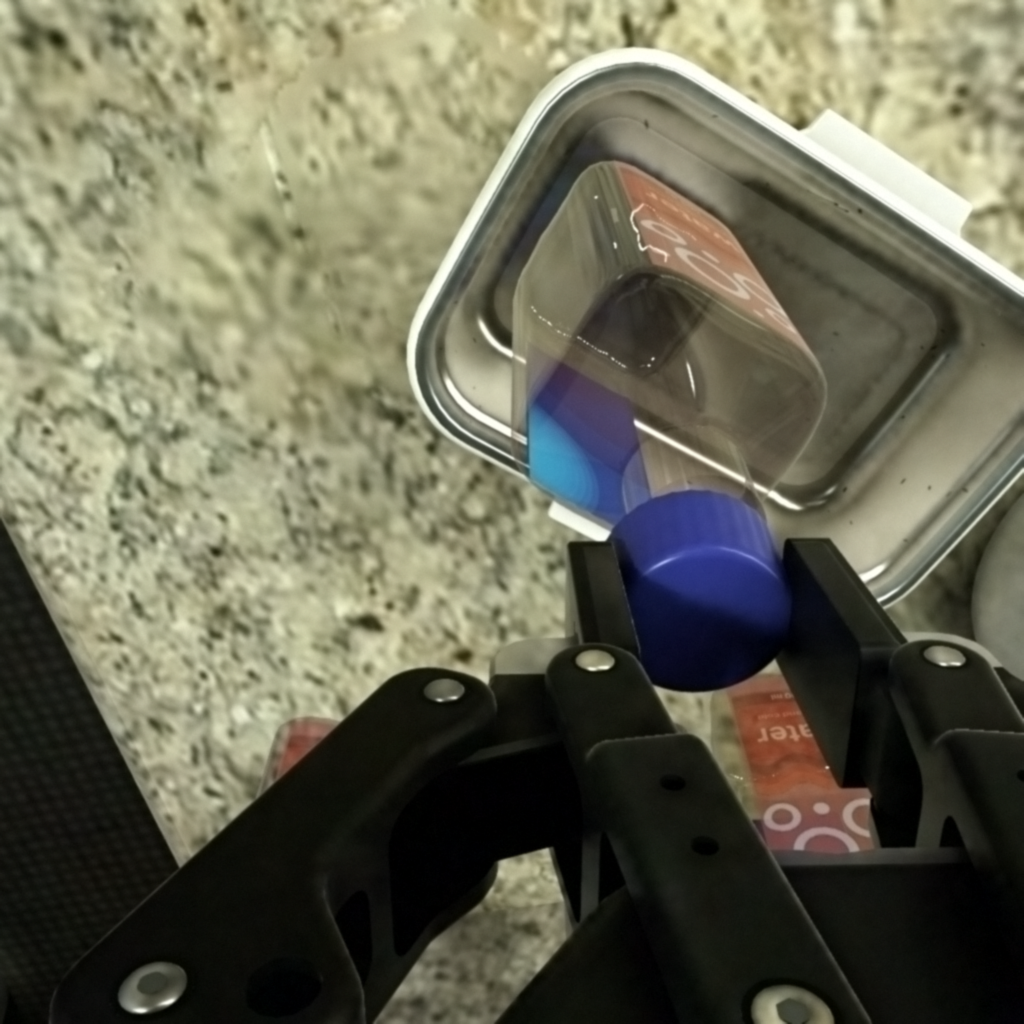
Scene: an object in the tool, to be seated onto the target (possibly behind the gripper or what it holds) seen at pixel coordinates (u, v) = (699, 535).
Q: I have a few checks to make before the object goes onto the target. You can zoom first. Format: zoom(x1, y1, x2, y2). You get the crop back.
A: zoom(500, 370, 790, 660)
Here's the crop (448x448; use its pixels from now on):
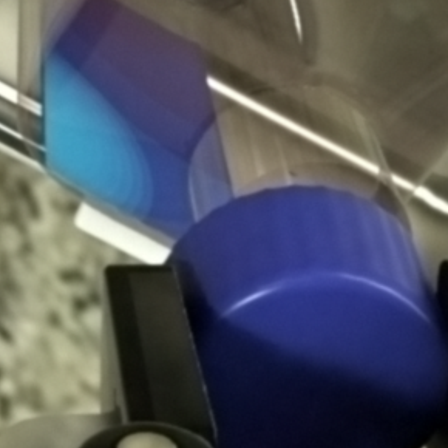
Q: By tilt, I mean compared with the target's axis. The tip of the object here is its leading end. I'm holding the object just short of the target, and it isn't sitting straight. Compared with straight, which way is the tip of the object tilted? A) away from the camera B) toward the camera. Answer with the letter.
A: B
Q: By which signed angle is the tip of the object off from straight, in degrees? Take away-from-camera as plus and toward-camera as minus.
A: -2°
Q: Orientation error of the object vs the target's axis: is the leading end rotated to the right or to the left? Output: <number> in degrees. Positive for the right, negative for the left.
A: 0
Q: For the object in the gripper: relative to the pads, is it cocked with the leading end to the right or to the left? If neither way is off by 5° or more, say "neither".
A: neither
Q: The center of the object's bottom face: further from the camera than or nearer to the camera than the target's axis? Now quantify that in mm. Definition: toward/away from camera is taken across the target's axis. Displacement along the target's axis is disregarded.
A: nearer, 5 mm
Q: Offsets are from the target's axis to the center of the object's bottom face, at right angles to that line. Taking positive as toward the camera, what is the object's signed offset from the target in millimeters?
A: +5 mm
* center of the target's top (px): (308, 254)
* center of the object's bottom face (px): (289, 303)
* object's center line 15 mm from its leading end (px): (310, 385)
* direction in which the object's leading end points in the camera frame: [-0.01, -0.52, 0.85]
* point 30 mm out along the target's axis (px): (350, 399)
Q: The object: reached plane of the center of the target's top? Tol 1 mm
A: no
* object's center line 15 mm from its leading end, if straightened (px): (309, 381)
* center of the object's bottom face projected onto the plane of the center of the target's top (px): (269, 226)
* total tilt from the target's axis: 2°
